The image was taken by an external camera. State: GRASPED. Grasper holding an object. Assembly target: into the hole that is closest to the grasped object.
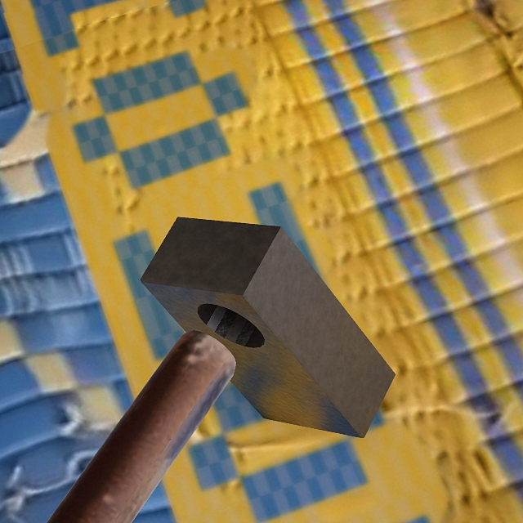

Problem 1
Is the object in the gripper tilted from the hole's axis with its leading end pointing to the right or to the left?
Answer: right
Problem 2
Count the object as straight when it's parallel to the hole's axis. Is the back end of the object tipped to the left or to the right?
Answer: left
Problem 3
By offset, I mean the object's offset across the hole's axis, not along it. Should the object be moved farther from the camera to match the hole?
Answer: Yes
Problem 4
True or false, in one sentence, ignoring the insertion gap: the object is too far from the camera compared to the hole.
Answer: False, it is not too far from the camera.
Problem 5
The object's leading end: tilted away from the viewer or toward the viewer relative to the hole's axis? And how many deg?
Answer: 2 degrees away
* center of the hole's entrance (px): (230, 325)
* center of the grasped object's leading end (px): (210, 350)
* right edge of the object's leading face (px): (236, 367)
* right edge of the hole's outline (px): (264, 344)
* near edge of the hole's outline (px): (237, 313)
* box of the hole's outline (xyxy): [197, 303, 264, 347]
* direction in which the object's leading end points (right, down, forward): [0.52, -0.73, 0.44]
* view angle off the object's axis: 67 degrees
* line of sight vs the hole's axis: 68 degrees
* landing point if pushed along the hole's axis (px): (228, 319)
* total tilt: 6 degrees
